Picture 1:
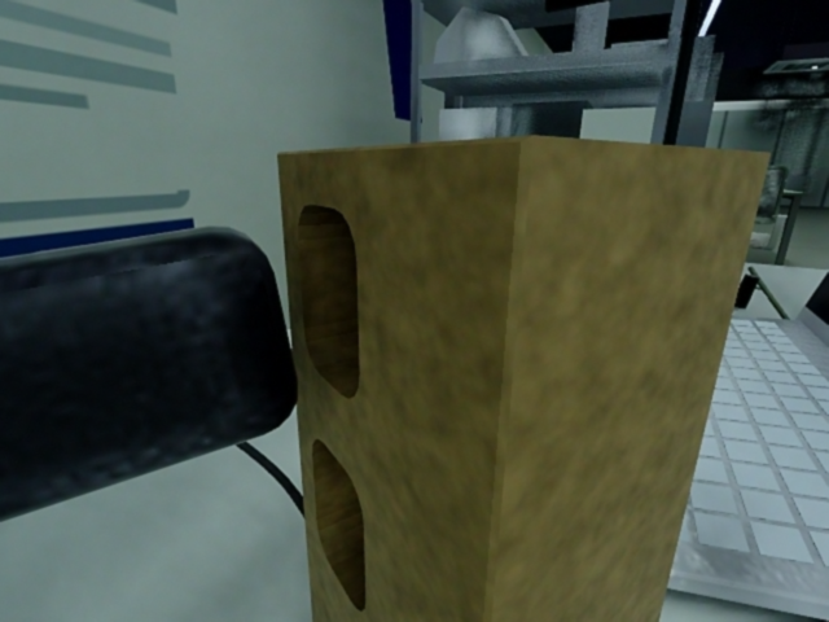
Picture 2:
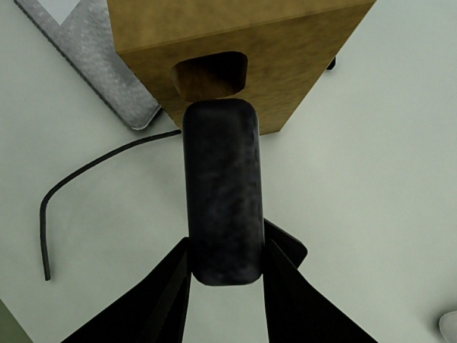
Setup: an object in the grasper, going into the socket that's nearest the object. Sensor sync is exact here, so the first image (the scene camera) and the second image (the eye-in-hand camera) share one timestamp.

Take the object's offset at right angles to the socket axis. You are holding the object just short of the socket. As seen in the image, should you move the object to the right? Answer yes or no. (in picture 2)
No

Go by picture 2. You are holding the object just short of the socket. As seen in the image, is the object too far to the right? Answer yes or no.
Yes

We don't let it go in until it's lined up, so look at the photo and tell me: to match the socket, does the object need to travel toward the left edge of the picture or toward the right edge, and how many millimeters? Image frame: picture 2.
Toward the left edge, 1.6 mm

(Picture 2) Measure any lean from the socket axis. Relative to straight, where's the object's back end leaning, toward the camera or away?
It's leaning away from the camera.

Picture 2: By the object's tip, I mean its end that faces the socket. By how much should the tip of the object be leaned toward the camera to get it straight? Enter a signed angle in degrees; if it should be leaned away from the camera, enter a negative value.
-7°

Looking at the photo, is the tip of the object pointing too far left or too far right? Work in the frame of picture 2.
It's pointing too far right.

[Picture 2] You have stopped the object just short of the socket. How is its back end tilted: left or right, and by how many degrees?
Left, 9°

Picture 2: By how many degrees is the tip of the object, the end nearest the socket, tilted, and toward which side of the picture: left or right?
9° to the right

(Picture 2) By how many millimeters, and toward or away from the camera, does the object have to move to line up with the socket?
1.8 mm toward the camera.
